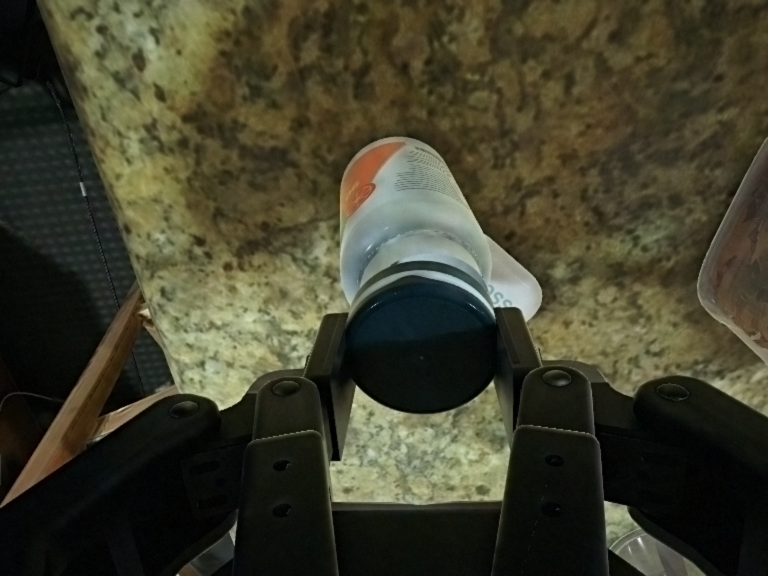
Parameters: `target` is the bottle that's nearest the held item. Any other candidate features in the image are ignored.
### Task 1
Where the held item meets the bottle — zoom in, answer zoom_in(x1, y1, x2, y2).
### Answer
zoom_in(260, 180, 520, 440)
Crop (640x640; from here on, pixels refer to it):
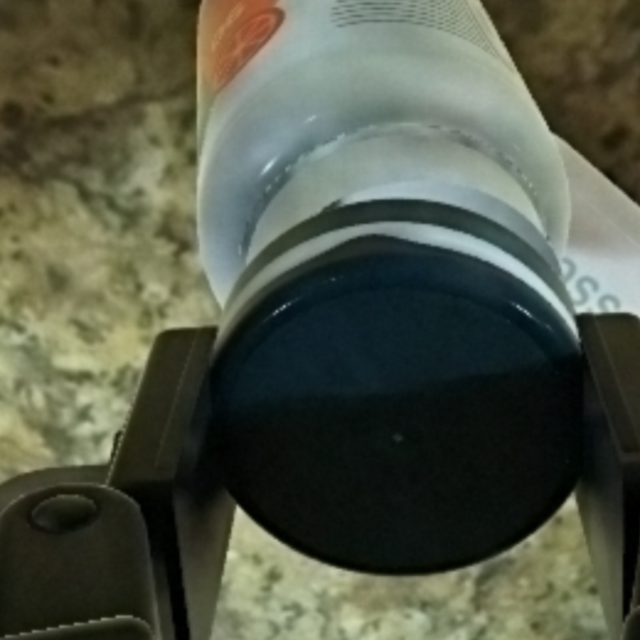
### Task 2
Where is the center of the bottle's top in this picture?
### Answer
(409, 325)
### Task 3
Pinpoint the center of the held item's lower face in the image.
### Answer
(397, 358)
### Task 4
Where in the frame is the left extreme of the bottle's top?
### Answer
(251, 358)
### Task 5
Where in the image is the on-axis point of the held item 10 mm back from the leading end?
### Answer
(397, 411)
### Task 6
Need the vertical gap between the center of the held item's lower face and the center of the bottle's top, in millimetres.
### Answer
10.8 mm
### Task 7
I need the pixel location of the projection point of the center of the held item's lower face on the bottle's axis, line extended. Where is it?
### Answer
(421, 377)
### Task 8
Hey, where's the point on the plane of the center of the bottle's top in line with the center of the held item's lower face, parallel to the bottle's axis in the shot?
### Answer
(387, 306)
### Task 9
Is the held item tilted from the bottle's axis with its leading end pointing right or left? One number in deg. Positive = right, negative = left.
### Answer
6.3
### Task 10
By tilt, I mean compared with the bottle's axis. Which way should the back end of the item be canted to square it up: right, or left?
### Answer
It should be canted right.
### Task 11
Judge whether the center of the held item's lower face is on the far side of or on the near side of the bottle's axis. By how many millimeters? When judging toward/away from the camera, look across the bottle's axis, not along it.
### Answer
near side, 3.2 mm
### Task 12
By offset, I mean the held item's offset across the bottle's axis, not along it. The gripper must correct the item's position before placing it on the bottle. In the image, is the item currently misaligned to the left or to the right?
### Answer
To the left
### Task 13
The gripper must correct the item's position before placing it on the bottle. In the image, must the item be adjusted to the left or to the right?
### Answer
To the right
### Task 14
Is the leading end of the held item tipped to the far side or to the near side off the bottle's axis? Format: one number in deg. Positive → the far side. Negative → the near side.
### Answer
1.8
